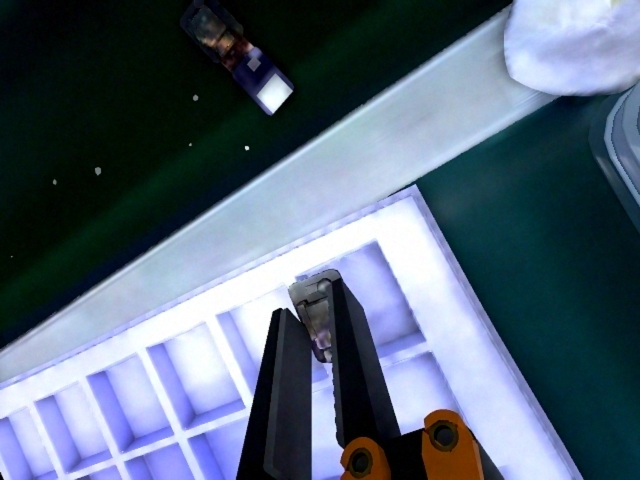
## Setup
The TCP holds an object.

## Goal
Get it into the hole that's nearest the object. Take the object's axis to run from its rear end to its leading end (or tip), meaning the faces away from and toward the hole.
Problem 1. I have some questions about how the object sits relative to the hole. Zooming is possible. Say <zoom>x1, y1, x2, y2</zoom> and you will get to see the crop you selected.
<zoom>150, 180, 410, 440</zoom>
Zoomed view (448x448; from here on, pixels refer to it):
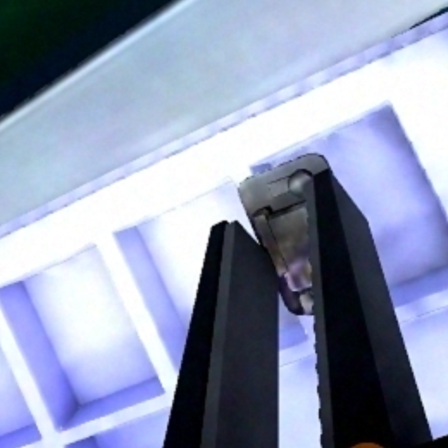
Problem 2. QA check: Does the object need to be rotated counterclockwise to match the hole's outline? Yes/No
Yes
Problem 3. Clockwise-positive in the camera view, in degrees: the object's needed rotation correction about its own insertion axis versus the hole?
-4°
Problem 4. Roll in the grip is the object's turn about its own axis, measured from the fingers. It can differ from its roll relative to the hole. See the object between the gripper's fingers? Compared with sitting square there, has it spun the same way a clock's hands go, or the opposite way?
It has spun the same way as a clock's hands, by 5°.
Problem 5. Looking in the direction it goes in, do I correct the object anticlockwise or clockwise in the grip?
anticlockwise
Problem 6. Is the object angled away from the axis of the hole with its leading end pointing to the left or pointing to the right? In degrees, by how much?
Left, 1°
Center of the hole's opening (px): (358, 219)
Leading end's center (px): (306, 234)
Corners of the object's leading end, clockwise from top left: (234, 182), (322, 147), (381, 288), (291, 317)
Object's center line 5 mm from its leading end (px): (302, 240)
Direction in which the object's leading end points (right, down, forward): [0.23, -0.10, 0.97]
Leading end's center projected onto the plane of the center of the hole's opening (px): (321, 215)
